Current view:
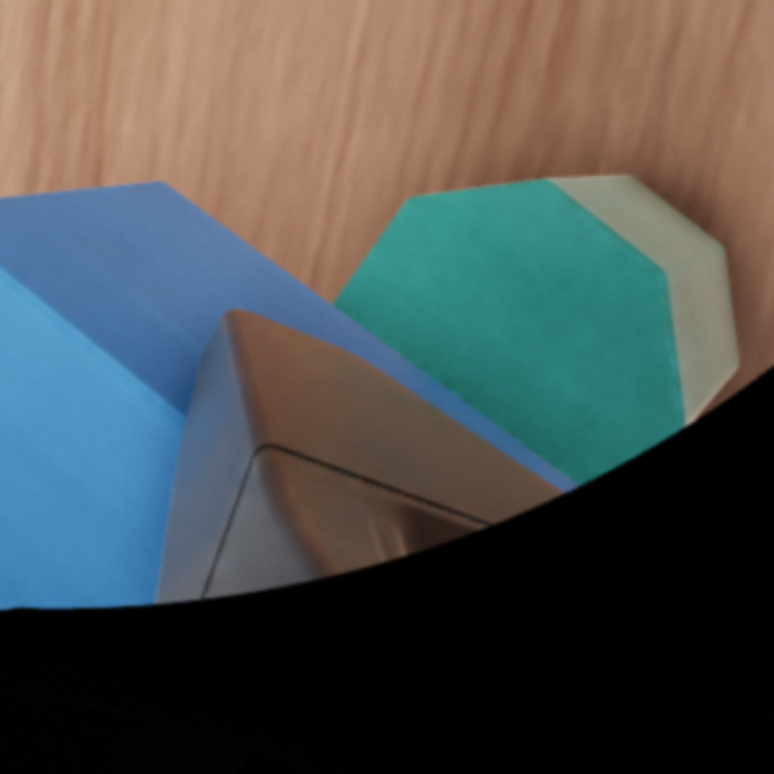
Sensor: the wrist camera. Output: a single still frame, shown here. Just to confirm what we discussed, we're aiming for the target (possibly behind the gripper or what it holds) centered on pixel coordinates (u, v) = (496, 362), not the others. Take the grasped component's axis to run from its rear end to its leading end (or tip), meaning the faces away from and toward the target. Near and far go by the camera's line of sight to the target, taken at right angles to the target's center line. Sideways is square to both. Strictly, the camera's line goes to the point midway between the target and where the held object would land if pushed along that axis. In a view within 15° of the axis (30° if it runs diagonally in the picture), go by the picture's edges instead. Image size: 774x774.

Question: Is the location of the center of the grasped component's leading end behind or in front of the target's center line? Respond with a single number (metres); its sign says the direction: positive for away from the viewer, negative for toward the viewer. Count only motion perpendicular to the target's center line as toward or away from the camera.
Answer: 0.0091

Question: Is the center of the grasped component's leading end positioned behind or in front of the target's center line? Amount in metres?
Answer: behind, 0.0091 m

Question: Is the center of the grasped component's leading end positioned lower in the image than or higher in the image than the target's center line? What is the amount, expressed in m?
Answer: lower, 0.0050 m

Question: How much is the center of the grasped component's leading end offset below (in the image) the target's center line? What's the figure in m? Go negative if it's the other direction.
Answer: 0.0050

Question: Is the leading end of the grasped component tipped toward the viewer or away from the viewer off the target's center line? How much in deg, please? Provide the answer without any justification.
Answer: toward, 4°

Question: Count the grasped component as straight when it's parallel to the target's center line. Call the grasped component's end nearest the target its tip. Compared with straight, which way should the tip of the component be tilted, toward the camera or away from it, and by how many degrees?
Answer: Away from the camera, 4°

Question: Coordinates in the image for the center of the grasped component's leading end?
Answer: (350, 506)

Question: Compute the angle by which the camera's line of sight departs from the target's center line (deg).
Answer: 19°

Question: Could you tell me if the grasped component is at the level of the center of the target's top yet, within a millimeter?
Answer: no

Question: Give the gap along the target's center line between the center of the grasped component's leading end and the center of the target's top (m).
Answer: 0.0241 m

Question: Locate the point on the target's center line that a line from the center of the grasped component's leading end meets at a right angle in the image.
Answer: (408, 404)

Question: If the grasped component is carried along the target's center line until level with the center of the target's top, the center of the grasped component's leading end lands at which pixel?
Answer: (446, 448)
